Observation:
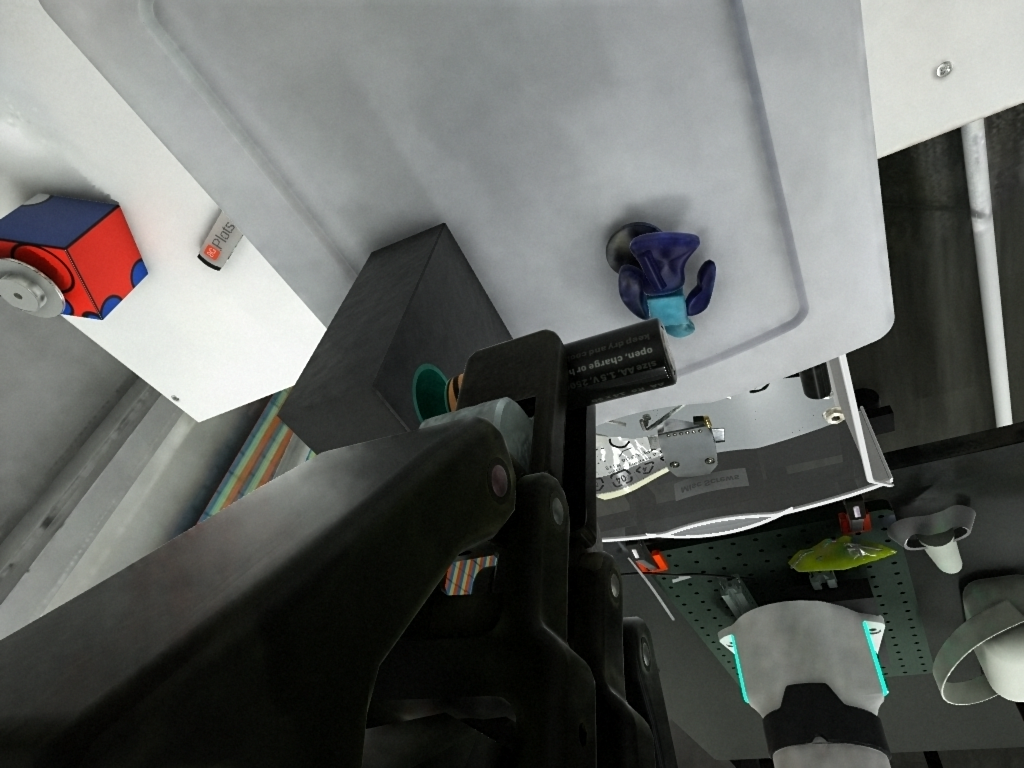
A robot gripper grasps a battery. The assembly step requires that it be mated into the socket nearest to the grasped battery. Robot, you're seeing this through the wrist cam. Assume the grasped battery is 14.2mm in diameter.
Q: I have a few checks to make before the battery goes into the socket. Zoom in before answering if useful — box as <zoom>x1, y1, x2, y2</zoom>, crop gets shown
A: <zoom>290, 190, 730, 630</zoom>
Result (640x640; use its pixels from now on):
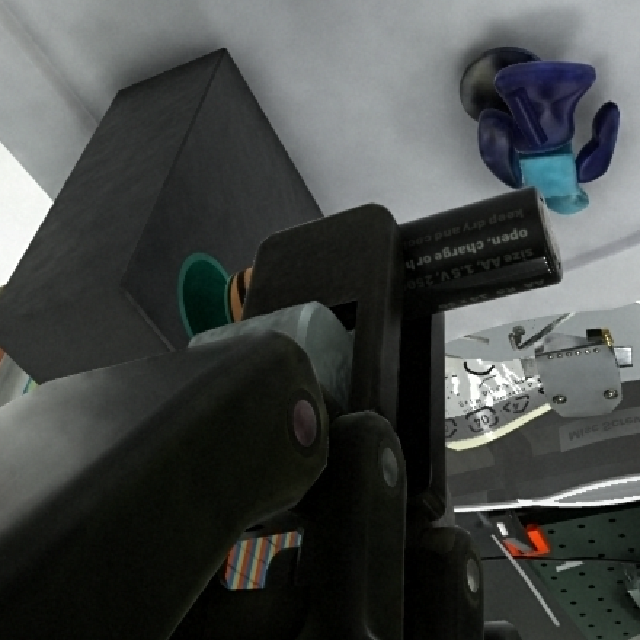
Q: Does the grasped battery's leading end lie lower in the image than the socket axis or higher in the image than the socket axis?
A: lower
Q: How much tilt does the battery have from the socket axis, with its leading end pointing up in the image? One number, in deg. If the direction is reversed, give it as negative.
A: 0
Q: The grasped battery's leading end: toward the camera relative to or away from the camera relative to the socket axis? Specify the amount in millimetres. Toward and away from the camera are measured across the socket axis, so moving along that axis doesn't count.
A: toward, 8.3 mm
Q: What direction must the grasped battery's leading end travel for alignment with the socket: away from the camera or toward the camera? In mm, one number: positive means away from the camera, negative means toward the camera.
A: 8.3
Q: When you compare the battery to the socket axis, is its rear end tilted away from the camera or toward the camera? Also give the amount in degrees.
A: away, 1°
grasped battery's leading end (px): [238, 316]
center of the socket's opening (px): [212, 308]
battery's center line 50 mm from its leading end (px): [546, 233]
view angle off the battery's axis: 62°
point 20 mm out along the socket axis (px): [313, 281]
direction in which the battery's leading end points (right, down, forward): [-0.90, 0.25, 0.37]
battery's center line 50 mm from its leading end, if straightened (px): [546, 236]
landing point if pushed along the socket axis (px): [191, 329]
